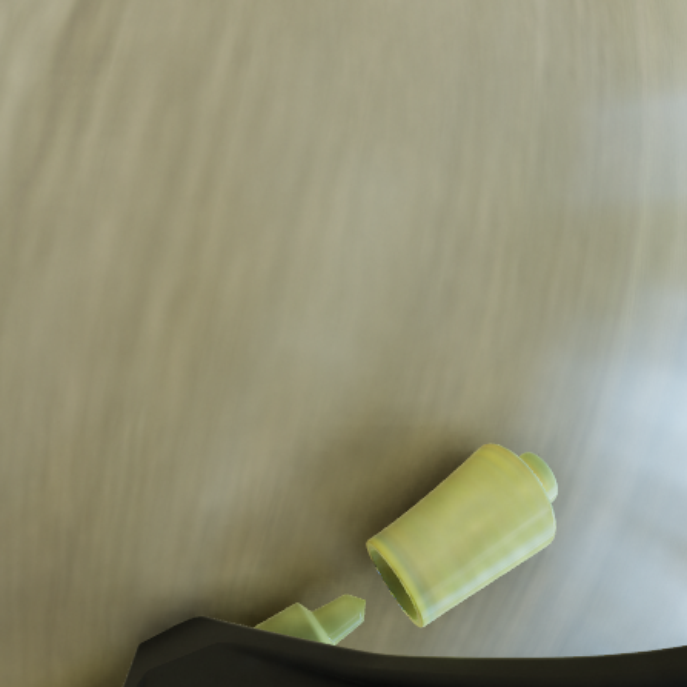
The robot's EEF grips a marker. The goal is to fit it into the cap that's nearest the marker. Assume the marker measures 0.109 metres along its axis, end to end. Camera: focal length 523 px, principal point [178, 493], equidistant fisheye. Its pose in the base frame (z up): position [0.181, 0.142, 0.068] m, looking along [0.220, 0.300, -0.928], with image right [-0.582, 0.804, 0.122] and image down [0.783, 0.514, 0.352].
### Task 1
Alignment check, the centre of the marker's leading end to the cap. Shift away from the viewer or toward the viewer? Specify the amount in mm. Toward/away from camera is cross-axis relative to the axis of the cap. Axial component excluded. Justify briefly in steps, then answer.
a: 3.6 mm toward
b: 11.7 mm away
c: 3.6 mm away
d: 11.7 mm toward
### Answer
Leading end at [365, 600], cap at [394, 584]
Gap along the axis ≈ 4.5 mm
Pushed straight in, it lands at [389, 583]
Its miss has a component of 3.5 px away from the viewer
Scale that way ≈ 0.97 px/mm
Offset = 3.5 / 0.97 = 3.6 mm
Final answer: a

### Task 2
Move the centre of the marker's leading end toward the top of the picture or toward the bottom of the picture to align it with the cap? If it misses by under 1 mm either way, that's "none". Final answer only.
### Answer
none

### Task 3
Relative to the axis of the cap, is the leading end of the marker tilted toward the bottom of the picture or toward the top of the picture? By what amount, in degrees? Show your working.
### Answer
Leading end at [365, 600]
10 mm back along its center line: [311, 636]
If it were straight, that would be at [311, 635]
The difference has a component of 1.5 px toward the bottom of the picture
At about 6.34 px/mm, that's 1.5 / 6.34 = 0.2 mm
Its rear end leans asin(0.2 / 10) = 1° that way, so its leading end points toward the top of the picture
Final answer: 1° up

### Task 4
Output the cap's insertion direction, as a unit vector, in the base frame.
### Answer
[-0.93, 0.36, 0.00]

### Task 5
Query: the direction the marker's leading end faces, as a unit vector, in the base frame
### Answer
[-0.93, 0.36, -0.02]

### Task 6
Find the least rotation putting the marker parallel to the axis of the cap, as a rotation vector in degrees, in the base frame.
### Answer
[1, 1, 0]

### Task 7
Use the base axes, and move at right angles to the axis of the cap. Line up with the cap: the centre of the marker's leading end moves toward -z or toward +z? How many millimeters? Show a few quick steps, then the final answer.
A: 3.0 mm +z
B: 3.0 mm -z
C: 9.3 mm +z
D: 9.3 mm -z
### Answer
Move toward the bottom of the picture ≈ 0.5 mm, along [0.27, 0.69, 0.67]
Move away from the viewer ≈ -3.6 mm, along [0.24, 0.63, -0.74]
z: 0.5 × 0.67 + -3.6 × -0.74 = 3.0 mm
Final answer: A
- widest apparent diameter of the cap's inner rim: 84 px
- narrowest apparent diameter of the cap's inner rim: 13 px
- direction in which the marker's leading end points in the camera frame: [0.83, -0.56, -0.08]
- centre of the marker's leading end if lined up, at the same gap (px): [368, 601]
